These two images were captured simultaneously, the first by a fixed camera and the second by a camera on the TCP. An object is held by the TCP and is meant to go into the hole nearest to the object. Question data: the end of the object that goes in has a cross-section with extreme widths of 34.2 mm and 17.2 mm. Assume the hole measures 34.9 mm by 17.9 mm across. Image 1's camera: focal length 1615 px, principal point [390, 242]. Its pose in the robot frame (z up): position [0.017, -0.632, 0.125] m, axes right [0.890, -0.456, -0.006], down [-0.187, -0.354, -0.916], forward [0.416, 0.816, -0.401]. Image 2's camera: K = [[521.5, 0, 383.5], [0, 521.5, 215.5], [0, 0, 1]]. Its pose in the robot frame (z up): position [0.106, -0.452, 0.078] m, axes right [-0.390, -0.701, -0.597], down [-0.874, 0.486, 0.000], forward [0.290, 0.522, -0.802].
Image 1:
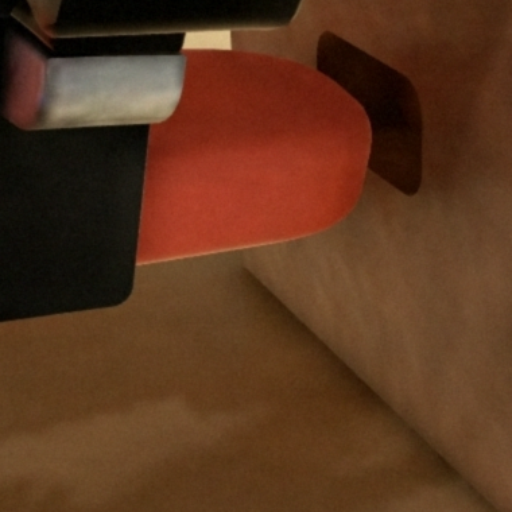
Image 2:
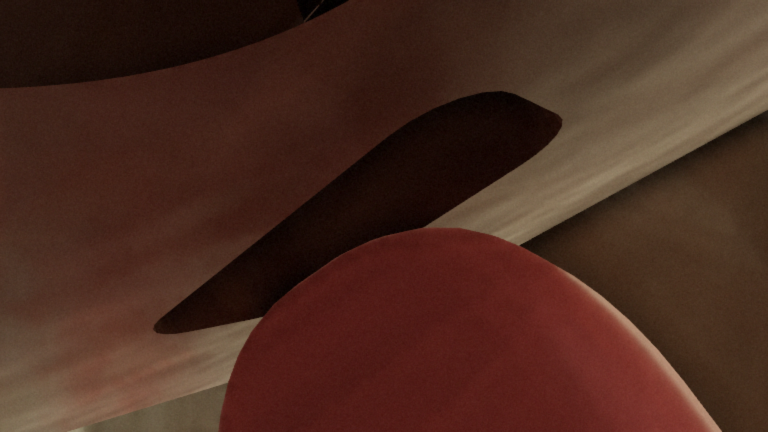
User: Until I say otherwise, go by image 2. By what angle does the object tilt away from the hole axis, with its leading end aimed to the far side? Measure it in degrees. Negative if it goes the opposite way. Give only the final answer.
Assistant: 9.7
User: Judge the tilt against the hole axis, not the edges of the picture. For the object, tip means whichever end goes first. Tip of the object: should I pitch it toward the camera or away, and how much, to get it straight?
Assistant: Toward, 9.7°
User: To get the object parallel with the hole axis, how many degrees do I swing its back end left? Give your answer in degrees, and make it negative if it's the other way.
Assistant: -0.1
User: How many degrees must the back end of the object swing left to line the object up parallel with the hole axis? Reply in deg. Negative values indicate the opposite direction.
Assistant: -0.1
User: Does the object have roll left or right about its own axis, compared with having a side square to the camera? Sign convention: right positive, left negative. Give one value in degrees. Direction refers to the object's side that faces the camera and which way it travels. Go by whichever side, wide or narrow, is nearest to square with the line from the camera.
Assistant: -27.7
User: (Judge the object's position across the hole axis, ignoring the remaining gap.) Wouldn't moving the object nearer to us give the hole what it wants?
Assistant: Yes
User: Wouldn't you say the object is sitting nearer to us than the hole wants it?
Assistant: No
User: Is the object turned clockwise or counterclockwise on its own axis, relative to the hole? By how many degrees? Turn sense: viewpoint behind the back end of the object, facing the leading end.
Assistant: 10.4° clockwise
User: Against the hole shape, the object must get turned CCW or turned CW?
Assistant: CCW
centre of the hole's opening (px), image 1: [366, 110]
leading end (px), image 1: [343, 136]
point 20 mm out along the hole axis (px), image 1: [241, 132]
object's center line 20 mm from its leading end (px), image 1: [225, 144]
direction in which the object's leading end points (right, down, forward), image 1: [0.83, -0.10, 0.55]
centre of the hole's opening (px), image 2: [345, 239]
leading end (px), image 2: [360, 278]
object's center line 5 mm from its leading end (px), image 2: [382, 330]
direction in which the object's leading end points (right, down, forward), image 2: [-0.38, -0.81, 0.45]
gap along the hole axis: 2.0 mm
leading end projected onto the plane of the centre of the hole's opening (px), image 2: [352, 257]
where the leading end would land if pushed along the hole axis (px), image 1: [355, 133]
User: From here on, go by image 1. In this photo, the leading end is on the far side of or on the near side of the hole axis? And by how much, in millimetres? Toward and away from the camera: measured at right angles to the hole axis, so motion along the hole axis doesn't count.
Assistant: 5.3 mm to the far side
